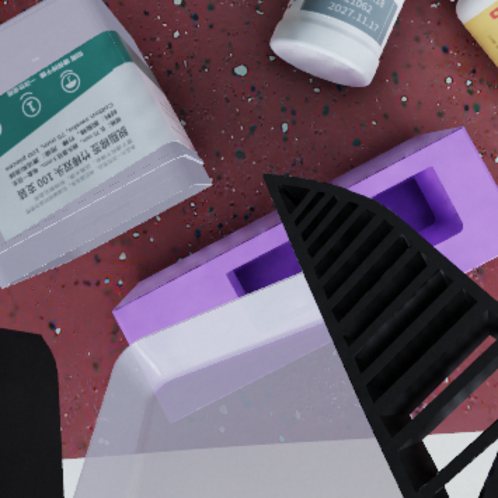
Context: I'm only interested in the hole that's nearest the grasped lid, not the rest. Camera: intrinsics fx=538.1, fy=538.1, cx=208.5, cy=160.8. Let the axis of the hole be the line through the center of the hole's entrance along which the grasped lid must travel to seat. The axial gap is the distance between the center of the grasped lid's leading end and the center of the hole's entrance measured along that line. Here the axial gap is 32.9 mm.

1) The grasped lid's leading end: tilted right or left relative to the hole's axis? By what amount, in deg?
1.4 degrees right

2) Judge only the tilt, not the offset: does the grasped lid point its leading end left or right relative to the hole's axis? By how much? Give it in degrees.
1.4 degrees right

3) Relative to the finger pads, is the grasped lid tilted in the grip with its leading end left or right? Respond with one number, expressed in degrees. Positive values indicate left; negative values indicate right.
0.1

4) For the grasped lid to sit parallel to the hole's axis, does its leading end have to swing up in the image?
no

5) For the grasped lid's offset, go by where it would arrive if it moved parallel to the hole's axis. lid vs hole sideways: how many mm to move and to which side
33 mm, right

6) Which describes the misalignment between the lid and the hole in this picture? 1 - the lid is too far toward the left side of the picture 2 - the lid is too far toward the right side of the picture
1

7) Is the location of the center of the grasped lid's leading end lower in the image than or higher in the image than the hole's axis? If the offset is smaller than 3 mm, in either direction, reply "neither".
lower

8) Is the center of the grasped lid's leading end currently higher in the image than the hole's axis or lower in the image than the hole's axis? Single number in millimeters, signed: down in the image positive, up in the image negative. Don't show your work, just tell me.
15
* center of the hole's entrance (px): [344, 251]
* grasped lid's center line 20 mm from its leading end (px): [241, 384]
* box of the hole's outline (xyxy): [225, 165, 467, 336]
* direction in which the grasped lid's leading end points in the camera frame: [0.08, -0.43, 0.90]
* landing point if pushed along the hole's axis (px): [243, 295]
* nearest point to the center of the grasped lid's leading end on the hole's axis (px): [367, 270]
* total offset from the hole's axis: 36 mm
